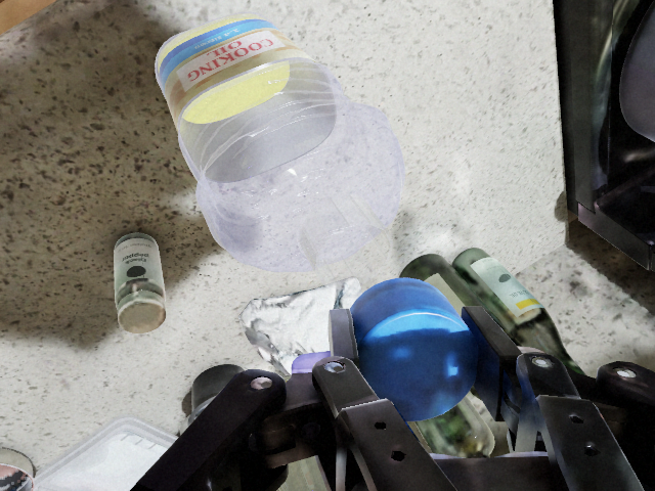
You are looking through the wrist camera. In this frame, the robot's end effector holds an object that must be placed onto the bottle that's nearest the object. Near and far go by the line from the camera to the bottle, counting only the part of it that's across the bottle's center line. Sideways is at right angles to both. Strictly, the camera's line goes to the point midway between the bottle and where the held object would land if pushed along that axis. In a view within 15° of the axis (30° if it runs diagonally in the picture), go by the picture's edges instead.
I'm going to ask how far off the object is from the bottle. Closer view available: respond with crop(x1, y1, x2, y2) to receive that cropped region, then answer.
crop(240, 140, 510, 410)
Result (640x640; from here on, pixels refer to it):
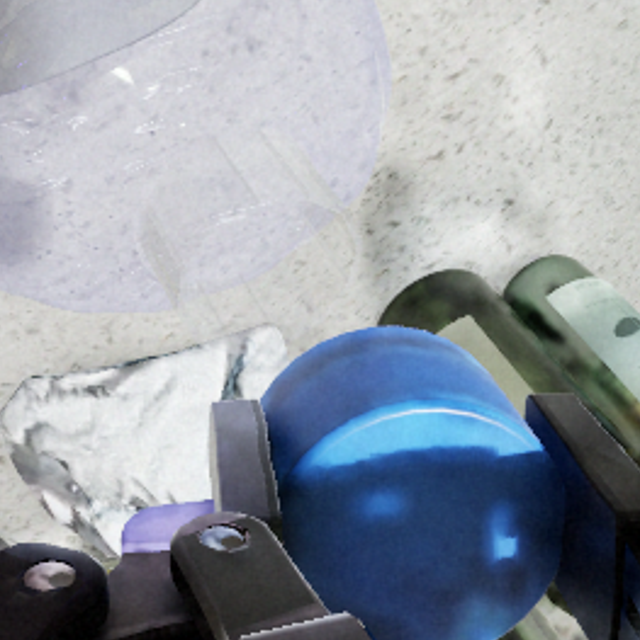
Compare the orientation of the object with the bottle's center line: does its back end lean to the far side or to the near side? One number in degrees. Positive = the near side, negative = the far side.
+24.8
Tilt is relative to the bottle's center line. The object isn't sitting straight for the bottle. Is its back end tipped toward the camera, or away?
Toward
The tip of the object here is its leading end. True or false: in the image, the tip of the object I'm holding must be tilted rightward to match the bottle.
False
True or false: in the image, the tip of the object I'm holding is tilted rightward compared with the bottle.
True
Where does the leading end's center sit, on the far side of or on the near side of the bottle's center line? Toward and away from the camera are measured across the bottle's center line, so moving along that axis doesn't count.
far side
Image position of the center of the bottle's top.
(271, 278)
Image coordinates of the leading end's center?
(375, 445)
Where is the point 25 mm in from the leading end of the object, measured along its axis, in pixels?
(415, 537)
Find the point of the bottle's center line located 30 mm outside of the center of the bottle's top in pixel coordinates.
(347, 392)
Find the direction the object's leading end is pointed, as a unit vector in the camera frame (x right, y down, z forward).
[-0.07, -0.33, 0.94]
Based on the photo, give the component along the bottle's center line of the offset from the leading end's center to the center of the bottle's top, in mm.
38 mm
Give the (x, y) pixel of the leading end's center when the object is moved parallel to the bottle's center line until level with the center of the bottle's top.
(278, 297)
